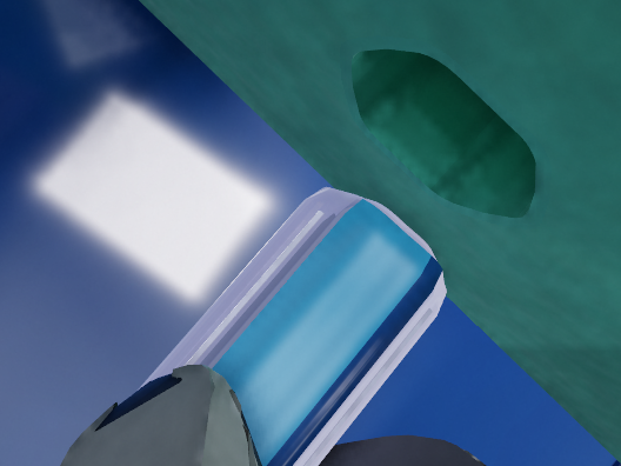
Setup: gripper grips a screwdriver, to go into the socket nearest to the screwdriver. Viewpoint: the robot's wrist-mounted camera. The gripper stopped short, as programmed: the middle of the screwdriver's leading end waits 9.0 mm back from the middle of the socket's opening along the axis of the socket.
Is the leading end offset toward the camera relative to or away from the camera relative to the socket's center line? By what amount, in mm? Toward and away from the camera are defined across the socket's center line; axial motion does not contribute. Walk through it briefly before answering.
Leading end at [393, 229], socket at [437, 136]
Gap along the axis ≈ 9.0 mm
Pushed straight in, it lands at [434, 183]
Its miss has a component of 37.5 px away from the camera
Scale that way ≈ 3.27 px/mm
Offset = 37.5 / 3.27 = 11.5 mm
Answer: away, 11.5 mm
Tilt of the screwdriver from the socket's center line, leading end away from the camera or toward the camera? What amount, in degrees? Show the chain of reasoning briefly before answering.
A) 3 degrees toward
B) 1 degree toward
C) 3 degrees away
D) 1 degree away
If it were straight, the screwdriver would be seen about 71° from end-on
It's seen about 74° from end-on
Its rear end leans 74 - 71 = 3° away from the camera, so its leading end points toward the camera
Answer: A
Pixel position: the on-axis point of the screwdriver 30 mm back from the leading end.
[245, 407]
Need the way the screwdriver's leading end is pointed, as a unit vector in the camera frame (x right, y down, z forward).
[0.65, -0.73, 0.22]
